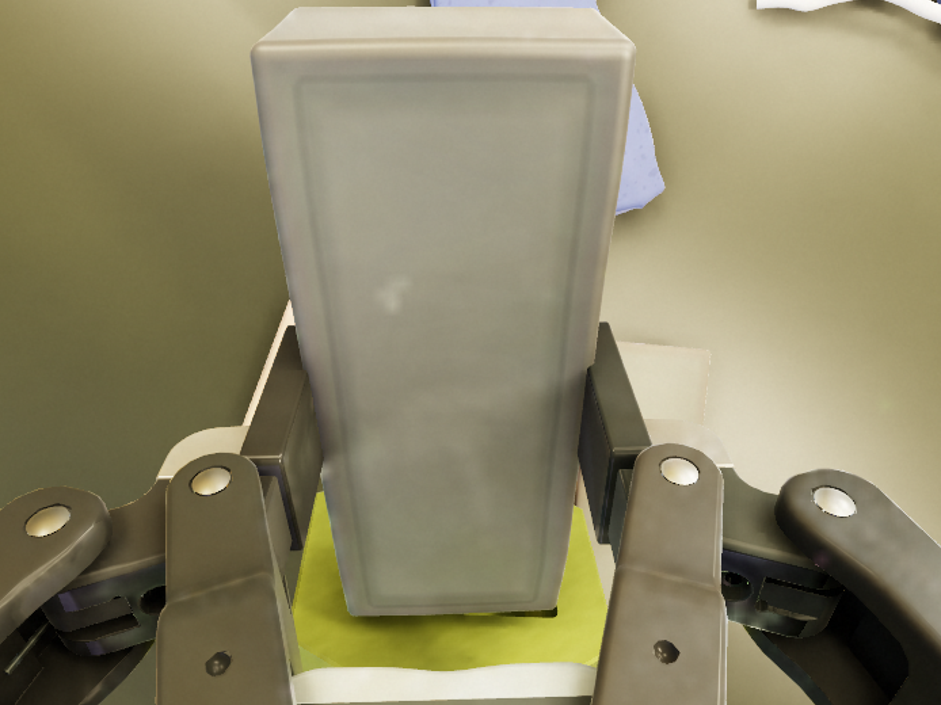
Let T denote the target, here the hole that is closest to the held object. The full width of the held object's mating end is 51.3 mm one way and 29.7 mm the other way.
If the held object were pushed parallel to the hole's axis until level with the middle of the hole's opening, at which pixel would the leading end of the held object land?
(448, 587)
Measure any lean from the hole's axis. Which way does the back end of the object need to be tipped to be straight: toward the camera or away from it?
The back end needs to be tipped away from the camera.
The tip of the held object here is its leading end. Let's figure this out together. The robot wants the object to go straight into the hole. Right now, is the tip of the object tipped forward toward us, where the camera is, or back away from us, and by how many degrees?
Back away from us, 4 degrees.
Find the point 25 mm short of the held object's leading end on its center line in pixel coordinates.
(451, 499)
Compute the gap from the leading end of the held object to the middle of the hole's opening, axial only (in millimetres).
8.8
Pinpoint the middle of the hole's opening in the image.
(454, 563)
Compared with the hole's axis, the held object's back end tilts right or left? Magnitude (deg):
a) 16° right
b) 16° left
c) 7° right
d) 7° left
d
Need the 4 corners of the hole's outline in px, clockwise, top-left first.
(361, 514), (542, 524), (559, 618), (349, 610)
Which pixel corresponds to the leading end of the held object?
(452, 565)
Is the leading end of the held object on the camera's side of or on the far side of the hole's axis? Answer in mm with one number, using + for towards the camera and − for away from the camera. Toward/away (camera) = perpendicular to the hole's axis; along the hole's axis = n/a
8.0
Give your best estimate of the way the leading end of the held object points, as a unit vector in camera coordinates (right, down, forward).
[-0.01, 0.81, 0.59]
